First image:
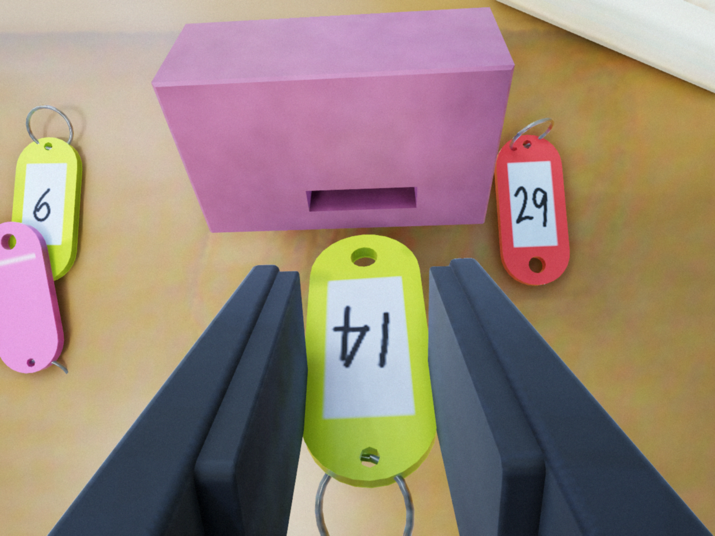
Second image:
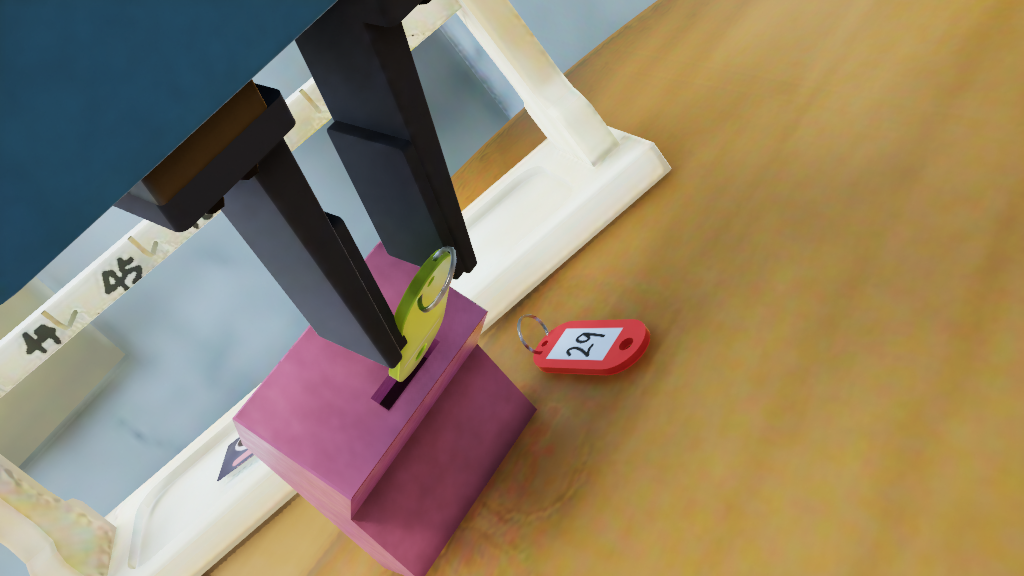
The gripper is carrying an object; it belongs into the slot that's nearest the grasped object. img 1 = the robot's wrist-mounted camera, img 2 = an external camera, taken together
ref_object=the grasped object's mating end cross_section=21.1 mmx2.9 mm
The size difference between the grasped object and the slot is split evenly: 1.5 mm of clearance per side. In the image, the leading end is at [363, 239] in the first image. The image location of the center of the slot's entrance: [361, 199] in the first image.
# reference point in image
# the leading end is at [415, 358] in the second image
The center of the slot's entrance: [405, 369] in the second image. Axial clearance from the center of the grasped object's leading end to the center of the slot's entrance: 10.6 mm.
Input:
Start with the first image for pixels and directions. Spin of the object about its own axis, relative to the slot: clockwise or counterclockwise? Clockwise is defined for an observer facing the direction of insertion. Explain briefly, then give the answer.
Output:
Across its leading end, its midline runs from [338, 241] to [389, 237]
Matched to the slot, that would run from [338, 240] to [389, 238]
So it's rolled about 2° counterclockwise
Final answer: counterclockwise

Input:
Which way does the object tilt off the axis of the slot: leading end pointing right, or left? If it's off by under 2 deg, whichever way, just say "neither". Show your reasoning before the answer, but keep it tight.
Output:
Leading end at [363, 239]
50 mm back along its center line: [371, 488]
If it were straight, that would be at [363, 492]
The difference has a component of 7.6 px right
At about 7.16 px/mm, that's 7.6 / 7.16 = 1.1 mm
Its tail end leans asin(1.1 / 50) = 1° that way, so its leading end points left
Final answer: neither

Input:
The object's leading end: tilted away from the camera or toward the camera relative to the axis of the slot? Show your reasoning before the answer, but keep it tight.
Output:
Leading end at [363, 239]
50 mm back along its center line: [371, 488]
If it were straight, that would be at [363, 492]
The difference has a component of 3.7 px toward the camera
At about 2.27 px/mm, that's 3.7 / 2.27 = 1.6 mm
Its tail end leans asin(1.6 / 50) = 2° that way, so its leading end points away from the camera
Final answer: away

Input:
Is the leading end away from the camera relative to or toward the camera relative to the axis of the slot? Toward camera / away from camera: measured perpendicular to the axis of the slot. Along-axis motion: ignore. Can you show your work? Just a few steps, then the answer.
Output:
The first image: leading end at [363, 239], slot at [361, 199]
The second image: leading end at [415, 358], slot at [405, 369]
Let g be the gap along the axis, d the offset away from the first image's camera, and s the offset to the right in the first image
s ≈ 0.5 mm
In the first image it looks 8.3 mm out along the axis: 0.65 g + 0.76 d = 8.3
In the second image it looks 1.9 mm across the axis (right is positive): 0.87 d + 0.49 s = 1.9
Solving: g = 10.5 mm, d = 1.9 mm
Final answer: away

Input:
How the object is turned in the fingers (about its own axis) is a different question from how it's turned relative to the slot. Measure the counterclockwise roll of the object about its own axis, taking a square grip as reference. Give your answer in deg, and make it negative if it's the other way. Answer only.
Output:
+3
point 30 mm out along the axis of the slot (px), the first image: [361, 309]
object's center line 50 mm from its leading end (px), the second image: [426, 270]
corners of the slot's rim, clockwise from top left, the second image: [422, 330], [440, 341], [388, 410], [370, 398]
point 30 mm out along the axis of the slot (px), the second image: [412, 328]
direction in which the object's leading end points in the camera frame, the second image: [-0.14, 0.45, 0.88]
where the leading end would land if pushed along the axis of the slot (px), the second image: [412, 372]
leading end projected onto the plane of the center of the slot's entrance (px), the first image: [364, 206]

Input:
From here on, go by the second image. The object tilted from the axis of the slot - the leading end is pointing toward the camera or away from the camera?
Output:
toward

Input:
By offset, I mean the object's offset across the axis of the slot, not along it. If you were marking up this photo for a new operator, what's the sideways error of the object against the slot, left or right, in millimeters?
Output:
Right, 1.9 mm

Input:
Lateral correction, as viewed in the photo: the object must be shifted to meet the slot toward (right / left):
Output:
Left
